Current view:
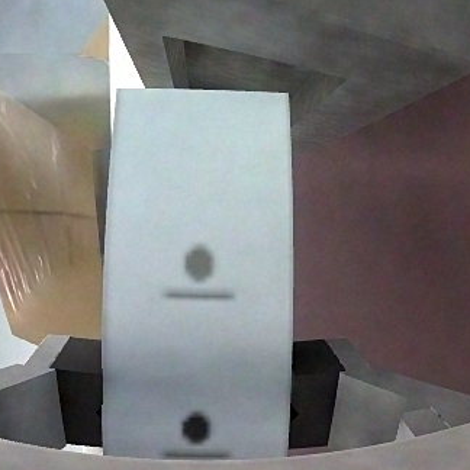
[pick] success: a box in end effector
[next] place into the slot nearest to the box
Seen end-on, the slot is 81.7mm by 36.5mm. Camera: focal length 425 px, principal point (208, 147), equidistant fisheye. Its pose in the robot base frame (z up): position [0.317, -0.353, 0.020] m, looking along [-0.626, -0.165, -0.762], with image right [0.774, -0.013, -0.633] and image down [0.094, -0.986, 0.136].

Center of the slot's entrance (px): (237, 105)
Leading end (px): (199, 146)
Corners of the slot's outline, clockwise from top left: (161, 35), (347, 79), (275, 141), (181, 119)
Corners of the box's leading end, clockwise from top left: (116, 87), (288, 93), (243, 177), (152, 174)
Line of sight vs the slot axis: 76 degrees
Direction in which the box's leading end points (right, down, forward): [0.02, -0.96, 0.28]
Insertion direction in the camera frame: [0.22, -0.97, 0.13]
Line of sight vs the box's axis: 74 degrees
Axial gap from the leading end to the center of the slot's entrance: 13.5 mm
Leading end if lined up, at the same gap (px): (227, 151)
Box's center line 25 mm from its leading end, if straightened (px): (179, 233)
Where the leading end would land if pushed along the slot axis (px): (210, 101)
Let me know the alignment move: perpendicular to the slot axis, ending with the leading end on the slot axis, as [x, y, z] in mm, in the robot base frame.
[7.7, -1.1, -2.7]
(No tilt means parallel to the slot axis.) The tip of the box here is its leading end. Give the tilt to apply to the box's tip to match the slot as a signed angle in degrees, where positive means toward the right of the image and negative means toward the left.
+12°
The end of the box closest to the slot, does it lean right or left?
It leans left.
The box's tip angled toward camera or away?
away
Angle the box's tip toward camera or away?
toward
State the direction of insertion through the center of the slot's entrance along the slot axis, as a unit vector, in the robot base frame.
[0.00, 0.93, -0.37]
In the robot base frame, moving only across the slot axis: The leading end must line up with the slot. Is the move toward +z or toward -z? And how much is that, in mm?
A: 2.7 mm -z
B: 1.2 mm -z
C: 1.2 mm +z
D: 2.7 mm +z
A
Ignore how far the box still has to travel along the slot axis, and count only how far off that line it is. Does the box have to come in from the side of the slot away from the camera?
Yes
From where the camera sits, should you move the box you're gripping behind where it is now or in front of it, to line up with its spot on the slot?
In front
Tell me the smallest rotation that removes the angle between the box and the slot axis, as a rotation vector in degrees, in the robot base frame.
[0, -5, -13]
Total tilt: 14 degrees
